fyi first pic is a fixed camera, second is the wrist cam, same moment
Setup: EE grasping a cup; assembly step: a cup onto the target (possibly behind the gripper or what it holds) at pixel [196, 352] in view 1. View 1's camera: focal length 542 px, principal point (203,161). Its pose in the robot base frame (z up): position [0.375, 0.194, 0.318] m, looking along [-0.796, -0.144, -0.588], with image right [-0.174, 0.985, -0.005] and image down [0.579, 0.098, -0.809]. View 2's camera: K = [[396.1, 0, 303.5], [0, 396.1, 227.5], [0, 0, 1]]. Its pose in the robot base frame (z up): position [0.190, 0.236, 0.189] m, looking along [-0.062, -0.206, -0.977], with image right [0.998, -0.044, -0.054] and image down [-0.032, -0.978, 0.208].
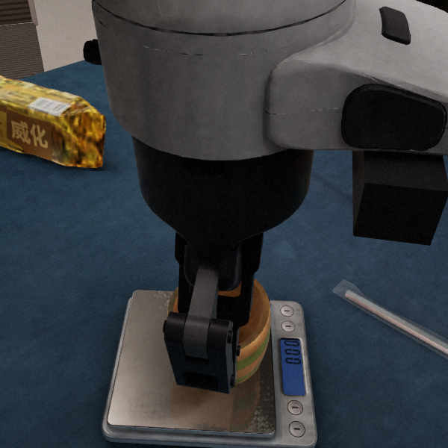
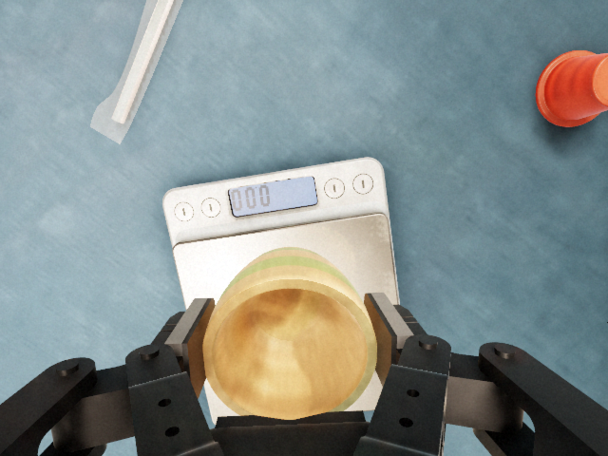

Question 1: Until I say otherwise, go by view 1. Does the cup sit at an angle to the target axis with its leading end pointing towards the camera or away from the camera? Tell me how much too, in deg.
away, 4°
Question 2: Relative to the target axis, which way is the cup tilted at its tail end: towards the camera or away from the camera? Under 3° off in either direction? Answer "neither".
towards
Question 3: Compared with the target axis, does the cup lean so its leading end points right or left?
right
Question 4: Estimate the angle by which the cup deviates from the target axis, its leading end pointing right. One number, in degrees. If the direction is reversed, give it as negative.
6
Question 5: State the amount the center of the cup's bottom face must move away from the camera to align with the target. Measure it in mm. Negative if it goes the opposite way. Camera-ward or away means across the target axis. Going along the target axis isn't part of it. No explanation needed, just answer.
2.5
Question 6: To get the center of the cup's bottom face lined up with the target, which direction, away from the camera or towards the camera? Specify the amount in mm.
away, 2.5 mm
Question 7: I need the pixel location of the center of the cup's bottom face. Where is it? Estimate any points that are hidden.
(225,350)
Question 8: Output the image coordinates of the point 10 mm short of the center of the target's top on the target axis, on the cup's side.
(196,343)
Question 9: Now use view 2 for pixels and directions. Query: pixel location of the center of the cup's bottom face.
(290,296)
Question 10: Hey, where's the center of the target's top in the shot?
(294,328)
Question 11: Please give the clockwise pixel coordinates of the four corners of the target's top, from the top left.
(169,243), (388,211), (412,407), (213,428)
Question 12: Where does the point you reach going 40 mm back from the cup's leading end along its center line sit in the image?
(291,349)
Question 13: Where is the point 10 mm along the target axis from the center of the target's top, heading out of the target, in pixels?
(292,338)
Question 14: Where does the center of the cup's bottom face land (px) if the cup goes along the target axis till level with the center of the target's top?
(291,290)
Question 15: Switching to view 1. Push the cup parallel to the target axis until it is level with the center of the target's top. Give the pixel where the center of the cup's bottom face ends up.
(225,356)
